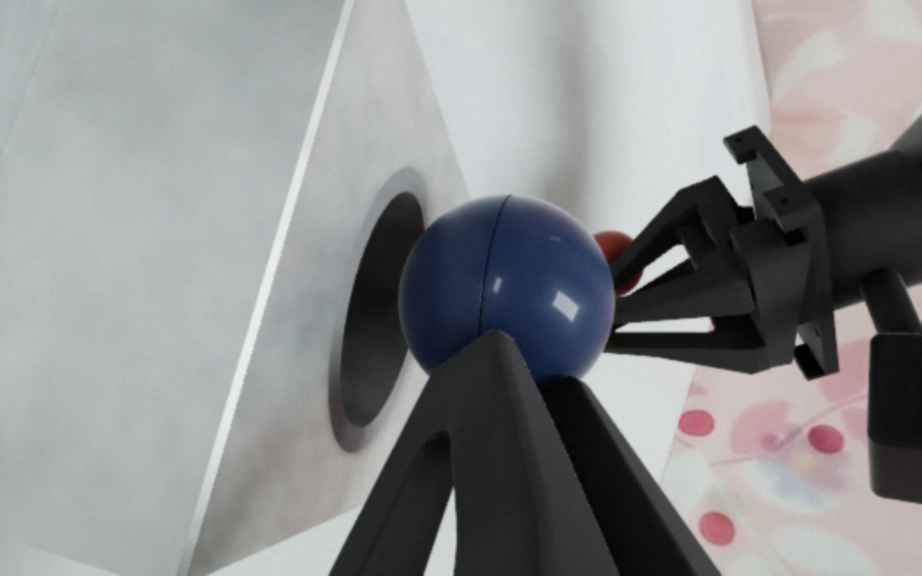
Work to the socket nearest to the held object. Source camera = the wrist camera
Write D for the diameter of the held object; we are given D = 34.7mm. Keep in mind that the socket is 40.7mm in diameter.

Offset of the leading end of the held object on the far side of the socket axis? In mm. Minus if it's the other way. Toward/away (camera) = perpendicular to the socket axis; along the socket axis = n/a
0

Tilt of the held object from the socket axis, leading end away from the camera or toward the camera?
away

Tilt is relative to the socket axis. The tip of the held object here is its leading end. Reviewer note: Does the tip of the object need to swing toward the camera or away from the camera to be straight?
The tip needs to swing 5° toward the camera.

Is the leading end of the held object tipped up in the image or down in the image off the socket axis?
down

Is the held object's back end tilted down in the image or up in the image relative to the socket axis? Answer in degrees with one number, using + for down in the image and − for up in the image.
-5

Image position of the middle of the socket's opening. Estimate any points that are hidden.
x=389, y=309

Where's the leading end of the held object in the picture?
x=405, y=290

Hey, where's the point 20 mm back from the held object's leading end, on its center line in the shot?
x=521, y=303

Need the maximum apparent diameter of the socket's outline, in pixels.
241

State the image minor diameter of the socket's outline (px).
69

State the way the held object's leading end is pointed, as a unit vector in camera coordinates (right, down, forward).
[-0.96, -0.10, 0.26]

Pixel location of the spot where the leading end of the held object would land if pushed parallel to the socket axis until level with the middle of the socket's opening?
x=393, y=287
